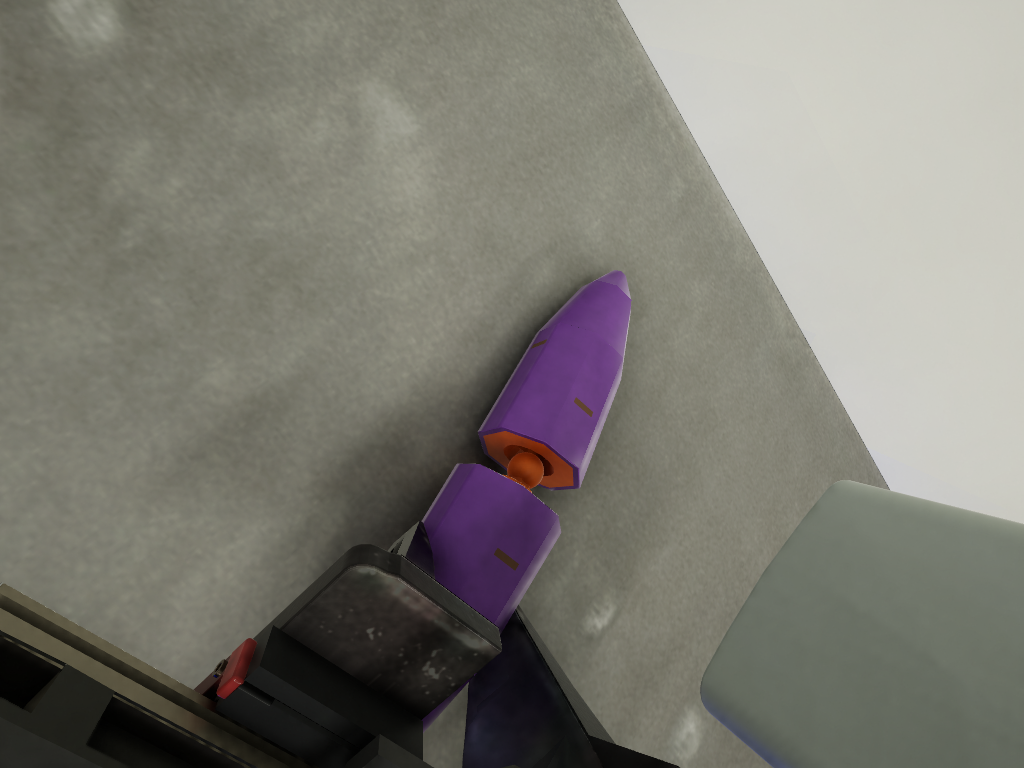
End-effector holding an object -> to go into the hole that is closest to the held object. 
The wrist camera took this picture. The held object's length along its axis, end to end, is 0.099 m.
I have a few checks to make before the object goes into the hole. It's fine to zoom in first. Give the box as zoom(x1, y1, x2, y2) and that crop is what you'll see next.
zoom(430, 380, 600, 550)
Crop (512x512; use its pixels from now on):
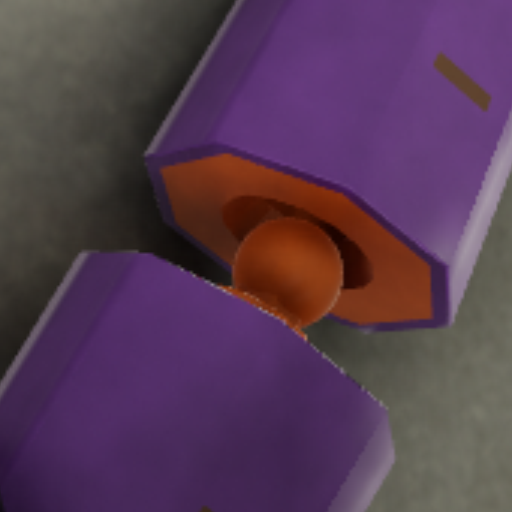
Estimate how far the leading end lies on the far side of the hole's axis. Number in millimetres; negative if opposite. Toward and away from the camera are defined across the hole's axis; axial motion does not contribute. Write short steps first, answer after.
Leading end at (314, 228), hole at (297, 242)
Gap along the axis ≈ 0.6 mm
Pushed straight in, it lands at (317, 223)
Its miss has a component of 25.6 px to the near side
Scale that way ≈ 3.73 px/mm
Offset = 25.6 / 3.73 = 6.9 mm
Answer: -6.9
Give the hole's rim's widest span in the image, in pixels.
160 px
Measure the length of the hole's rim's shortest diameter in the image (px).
60 px
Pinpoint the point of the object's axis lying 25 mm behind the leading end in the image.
(185, 441)
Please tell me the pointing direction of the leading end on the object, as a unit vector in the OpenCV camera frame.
[0.51, -0.77, 0.40]
